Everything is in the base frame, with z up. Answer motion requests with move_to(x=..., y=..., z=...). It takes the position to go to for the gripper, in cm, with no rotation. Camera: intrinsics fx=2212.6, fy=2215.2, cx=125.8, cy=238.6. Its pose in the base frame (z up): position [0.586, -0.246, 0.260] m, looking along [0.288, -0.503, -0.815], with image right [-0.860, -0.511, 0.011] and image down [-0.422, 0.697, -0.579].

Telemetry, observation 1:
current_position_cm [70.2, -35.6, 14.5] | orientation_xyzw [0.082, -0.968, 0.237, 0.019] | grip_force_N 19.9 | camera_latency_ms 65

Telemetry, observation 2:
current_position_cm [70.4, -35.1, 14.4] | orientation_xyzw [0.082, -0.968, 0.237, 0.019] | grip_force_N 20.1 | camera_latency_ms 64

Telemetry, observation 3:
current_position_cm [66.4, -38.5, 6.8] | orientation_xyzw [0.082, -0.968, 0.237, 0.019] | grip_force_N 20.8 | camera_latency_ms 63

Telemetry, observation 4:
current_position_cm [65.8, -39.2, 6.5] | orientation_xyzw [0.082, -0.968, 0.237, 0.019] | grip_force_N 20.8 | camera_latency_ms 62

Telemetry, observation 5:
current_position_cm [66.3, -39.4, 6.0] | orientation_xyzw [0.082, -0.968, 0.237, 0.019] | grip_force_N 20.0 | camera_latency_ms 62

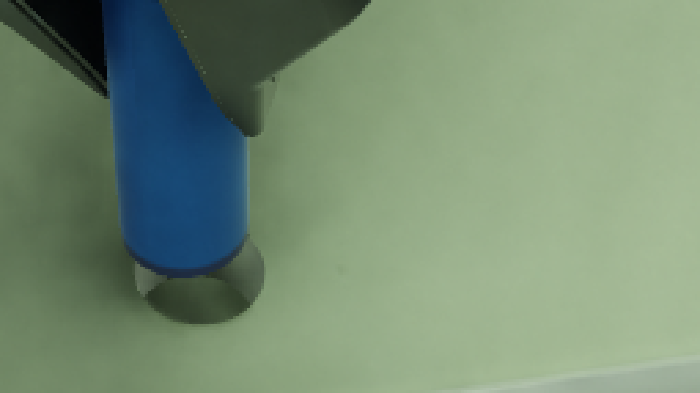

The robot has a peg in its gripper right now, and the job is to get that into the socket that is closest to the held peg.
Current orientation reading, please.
[0.082, -0.968, 0.237, 0.019]
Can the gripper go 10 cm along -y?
move_to(x=66.3, y=-49.4, z=6.0)
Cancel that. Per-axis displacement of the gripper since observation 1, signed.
[-3.9, -3.8, -8.5]
